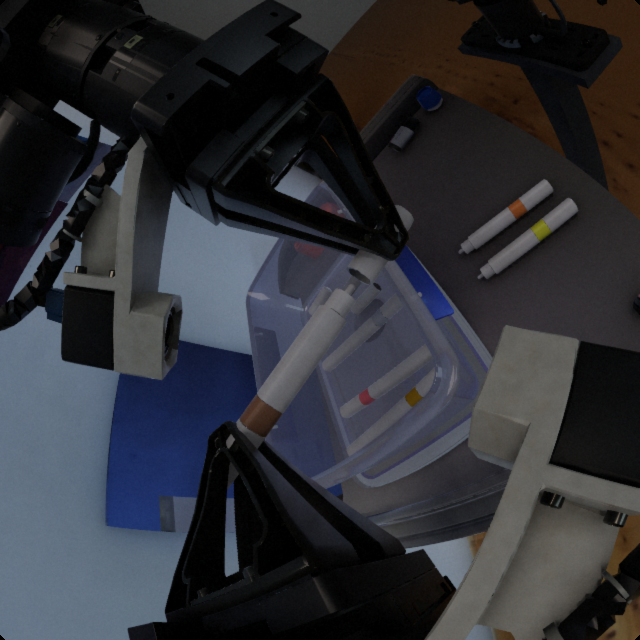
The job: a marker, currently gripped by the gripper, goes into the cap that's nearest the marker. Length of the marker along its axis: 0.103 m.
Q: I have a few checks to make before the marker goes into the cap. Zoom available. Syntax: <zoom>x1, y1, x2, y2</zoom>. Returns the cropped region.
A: <zoom>300, 250, 400, 350</zoom>
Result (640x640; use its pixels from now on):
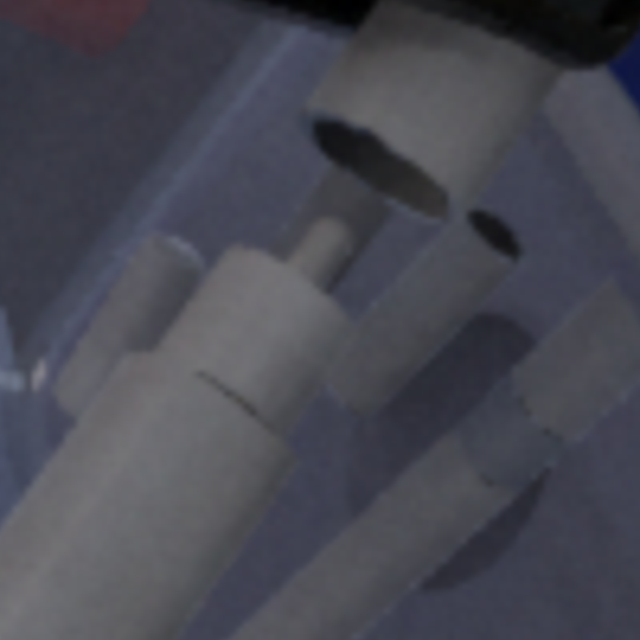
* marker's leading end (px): (342, 222)
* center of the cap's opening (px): (380, 168)
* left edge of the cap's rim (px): (311, 121)
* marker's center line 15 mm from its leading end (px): (216, 401)
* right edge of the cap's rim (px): (448, 216)
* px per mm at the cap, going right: 15.0
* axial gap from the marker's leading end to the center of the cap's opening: 4.5 mm
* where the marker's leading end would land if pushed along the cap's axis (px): (379, 168)
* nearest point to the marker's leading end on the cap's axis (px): (343, 222)
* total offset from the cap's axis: 0.1 mm
